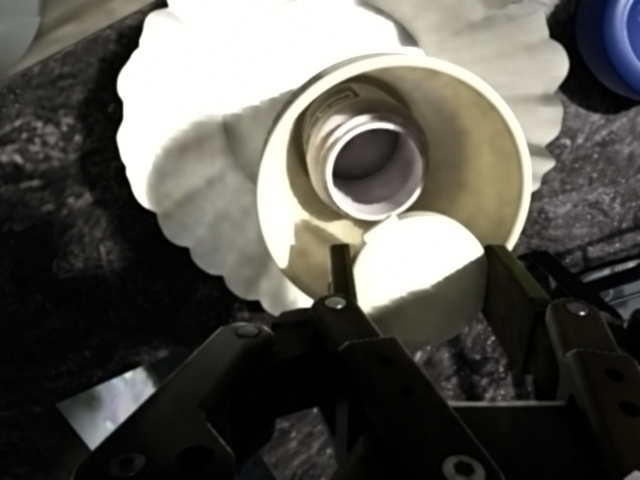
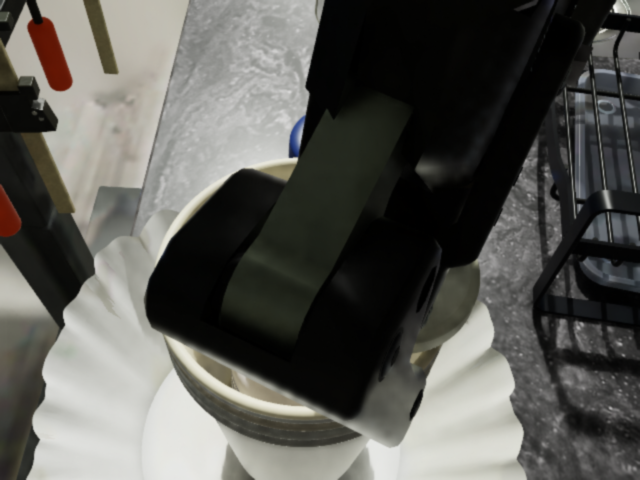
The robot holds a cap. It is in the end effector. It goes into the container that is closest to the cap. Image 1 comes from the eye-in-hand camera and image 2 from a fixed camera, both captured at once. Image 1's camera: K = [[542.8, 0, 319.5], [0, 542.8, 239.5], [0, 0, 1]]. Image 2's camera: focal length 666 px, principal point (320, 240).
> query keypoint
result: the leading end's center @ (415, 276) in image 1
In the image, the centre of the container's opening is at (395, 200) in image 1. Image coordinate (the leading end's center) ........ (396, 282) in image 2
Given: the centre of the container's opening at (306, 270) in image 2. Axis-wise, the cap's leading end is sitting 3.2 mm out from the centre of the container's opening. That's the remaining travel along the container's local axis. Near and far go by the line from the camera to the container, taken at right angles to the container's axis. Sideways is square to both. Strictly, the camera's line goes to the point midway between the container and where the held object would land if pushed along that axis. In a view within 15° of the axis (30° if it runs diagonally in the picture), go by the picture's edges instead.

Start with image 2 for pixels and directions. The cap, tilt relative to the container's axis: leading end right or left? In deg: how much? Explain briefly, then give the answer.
Leading end at (396, 282)
10 mm back along its center line: (399, 263)
If it were straight, that would be at (401, 263)
The difference has a component of 2.1 px left
At about 3.82 px/mm, that's 2.1 / 3.82 = 0.5 mm
Its tail end leans asin(0.5 / 10) = 3° that way, so its leading end points right
Answer: Right, 3 deg
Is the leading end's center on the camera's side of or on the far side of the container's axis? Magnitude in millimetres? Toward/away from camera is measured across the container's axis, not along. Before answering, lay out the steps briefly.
Image 2: leading end at (396, 282), container at (306, 270)
Image 1: leading end at (415, 276), container at (395, 200)
Let g be the gap along the axis, d the offset away from image 2's camera, and s the offset to the right in image 2
s ≈ 25.3 mm
In image 2 it looks -2.2 mm out along the axis: 0.52 g + 0.85 d - 0.11 s = -2.2
In image 1 it looks -7.4 mm across the axis (right is positive): 0.97 d - 0.24 s = -7.4
Solving: g = 3.4 mm, d = -1.4 mm
Answer: Camera's side, 1.4 mm
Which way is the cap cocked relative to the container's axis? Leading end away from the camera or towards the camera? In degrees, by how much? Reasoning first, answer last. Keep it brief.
Leading end at (396, 282)
10 mm back along its center line: (399, 263)
If it were straight, that would be at (401, 263)
The difference has a component of 0.5 px towards the camera
At about 3.2 px/mm, that's 0.5 / 3.2 = 0.2 mm
Its tail end leans asin(0.2 / 10) = 1° that way, so its leading end points away from the camera
Answer: Away, 1 deg
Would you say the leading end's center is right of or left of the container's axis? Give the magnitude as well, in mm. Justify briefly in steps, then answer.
Leading end at (396, 282), container at (306, 270)
Gap along the axis ≈ 3.2 mm
Pushed straight in, it lands at (394, 287)
Its miss has a component of 90.0 px right
Scale that way ≈ 3.56 px/mm
Offset = 90.0 / 3.56 = 25.3 mm
Answer: Right, 25.3 mm
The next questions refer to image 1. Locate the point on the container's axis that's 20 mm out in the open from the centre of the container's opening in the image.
(408, 222)
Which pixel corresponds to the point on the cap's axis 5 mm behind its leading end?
(418, 282)
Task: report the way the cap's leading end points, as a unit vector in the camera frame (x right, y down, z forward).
[-0.02, -0.32, 0.95]
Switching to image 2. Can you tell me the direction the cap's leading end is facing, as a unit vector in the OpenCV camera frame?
[0.02, 0.55, 0.83]
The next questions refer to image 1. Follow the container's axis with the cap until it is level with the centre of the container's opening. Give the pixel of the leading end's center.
(413, 272)
